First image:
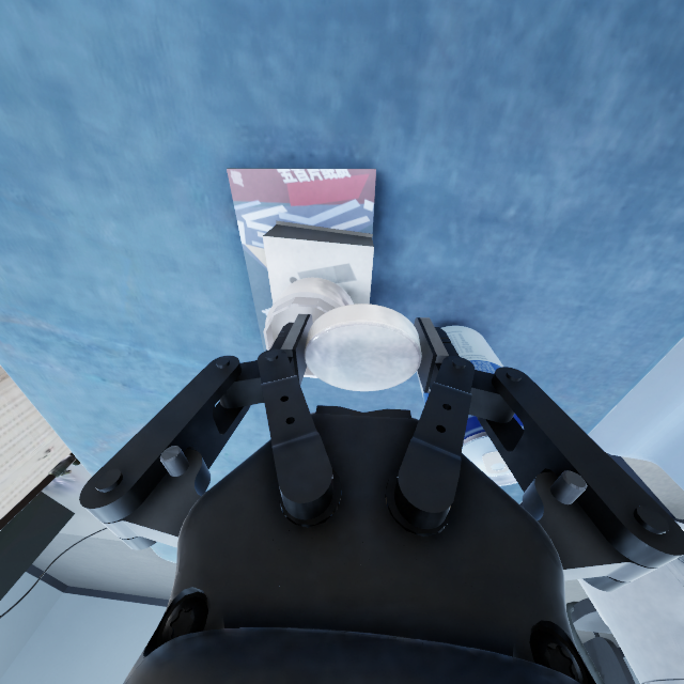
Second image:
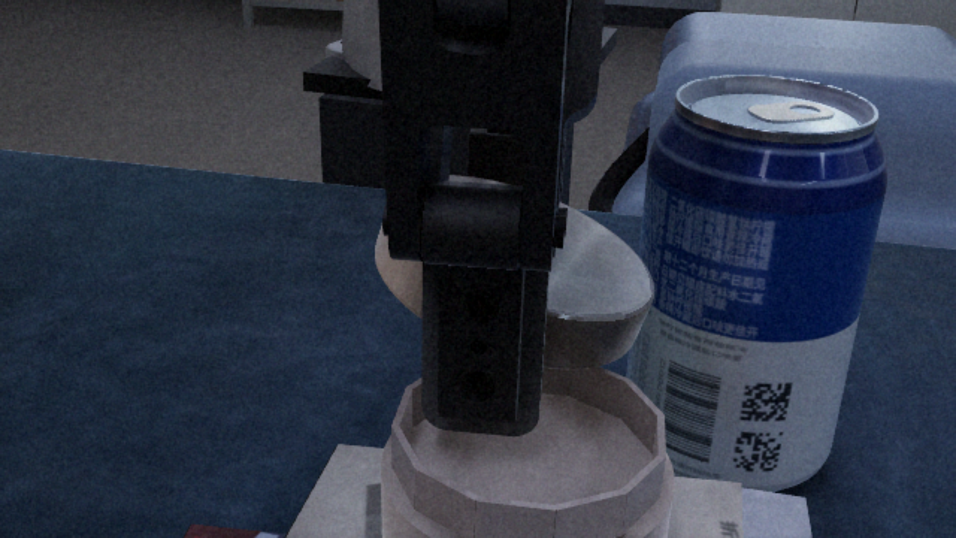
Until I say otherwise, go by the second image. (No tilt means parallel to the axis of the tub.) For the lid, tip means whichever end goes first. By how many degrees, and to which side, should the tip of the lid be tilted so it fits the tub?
16.6° to the right
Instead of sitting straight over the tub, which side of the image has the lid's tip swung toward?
Left
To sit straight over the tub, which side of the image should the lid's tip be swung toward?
Right
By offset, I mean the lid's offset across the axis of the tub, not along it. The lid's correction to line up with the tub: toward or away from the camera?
Toward
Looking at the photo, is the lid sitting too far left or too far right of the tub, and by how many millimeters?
Too far left, 6 mm
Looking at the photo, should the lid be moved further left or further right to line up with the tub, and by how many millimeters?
Further right, 6 mm
